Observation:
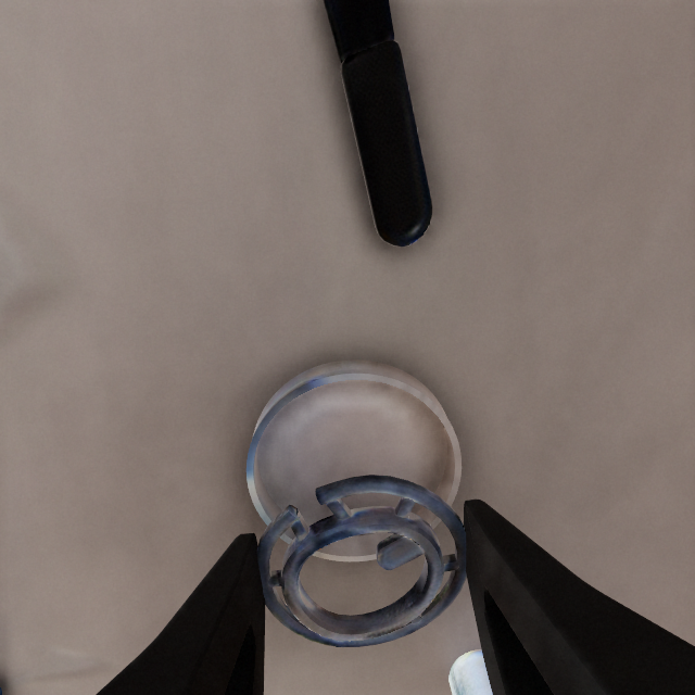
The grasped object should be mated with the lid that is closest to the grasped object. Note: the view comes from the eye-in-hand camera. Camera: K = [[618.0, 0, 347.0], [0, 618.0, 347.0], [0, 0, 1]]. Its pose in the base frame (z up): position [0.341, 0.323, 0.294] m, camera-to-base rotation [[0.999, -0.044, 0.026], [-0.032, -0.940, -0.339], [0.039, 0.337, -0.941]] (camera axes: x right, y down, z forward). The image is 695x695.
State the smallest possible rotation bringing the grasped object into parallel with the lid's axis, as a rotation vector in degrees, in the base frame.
[-7, -1, 0]
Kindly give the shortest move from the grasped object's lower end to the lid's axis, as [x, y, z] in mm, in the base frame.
[0.6, 1.9, 0.0]
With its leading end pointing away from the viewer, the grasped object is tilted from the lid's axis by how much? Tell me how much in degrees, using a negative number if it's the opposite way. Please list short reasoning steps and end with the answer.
Leading end at (358, 561)
10 mm back along its center line: (363, 606)
If it were straight, that would be at (362, 601)
The difference has a component of 5.5 px away from the viewer
At about 4.82 px/mm, that's 5.5 / 4.82 = 1.1 mm
Its tail end leans asin(1.1 / 10) = 6° that way, so its leading end points toward the viewer
Answer: -6
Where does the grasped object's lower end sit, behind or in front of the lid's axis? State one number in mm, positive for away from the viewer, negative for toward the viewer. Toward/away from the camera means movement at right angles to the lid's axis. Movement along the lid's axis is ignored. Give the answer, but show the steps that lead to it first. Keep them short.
Leading end at (358, 561), lid at (354, 473)
Gap along the axis ≈ 27.0 mm
Pushed straight in, it lands at (352, 480)
Its miss has a component of 7.5 px away from the viewer
Scale that way ≈ 3.93 px/mm
Offset = 7.5 / 3.93 = 1.9 mm
Answer: 1.9
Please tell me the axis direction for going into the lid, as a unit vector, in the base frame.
[0.00, 0.00, -1.00]
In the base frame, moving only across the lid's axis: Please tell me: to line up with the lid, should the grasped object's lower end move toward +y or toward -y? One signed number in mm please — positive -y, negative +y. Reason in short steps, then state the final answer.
Move to the right ≈ 0.7 mm, along [1.00, 0.05, 0.00]
Move away from the viewer ≈ -1.9 mm, along [0.05, -1.00, 0.00]
y: 0.7 × 0.05 + -1.9 × -1.0 = 1.9 mm
Answer: -1.9
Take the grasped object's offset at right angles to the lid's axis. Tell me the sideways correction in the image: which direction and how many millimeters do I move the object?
Right, 0.7 mm
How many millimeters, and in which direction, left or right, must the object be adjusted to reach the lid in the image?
0.7 mm, right
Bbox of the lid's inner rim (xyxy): [253, 380, 454, 556]
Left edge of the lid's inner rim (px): (253, 482)
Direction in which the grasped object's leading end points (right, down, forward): [-0.05, -0.44, 0.90]
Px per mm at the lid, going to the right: 4.5
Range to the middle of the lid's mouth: 13.9 cm
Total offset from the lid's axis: 2.0 mm
